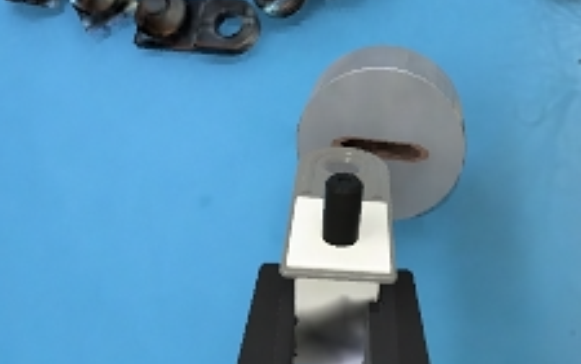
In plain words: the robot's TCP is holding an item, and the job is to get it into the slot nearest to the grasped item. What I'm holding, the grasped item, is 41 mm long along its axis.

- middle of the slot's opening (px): x=380, y=149
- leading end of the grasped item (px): x=343, y=148
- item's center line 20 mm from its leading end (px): x=341, y=202
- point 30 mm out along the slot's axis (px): x=370, y=214
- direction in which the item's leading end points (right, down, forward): [0.00, -0.49, 0.87]
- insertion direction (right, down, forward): [0.08, -0.45, 0.89]
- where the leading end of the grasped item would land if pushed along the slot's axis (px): x=354, y=105
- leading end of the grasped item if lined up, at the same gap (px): x=373, y=197
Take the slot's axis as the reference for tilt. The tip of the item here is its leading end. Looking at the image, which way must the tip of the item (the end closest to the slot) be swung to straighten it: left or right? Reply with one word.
right
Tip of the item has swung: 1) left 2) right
1
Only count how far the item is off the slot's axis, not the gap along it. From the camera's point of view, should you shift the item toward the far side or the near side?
The far side
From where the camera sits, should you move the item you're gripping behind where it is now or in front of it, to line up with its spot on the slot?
Behind
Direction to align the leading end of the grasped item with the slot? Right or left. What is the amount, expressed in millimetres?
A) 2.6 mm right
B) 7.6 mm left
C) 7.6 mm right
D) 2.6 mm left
C
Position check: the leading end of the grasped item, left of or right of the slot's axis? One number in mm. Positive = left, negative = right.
7.6
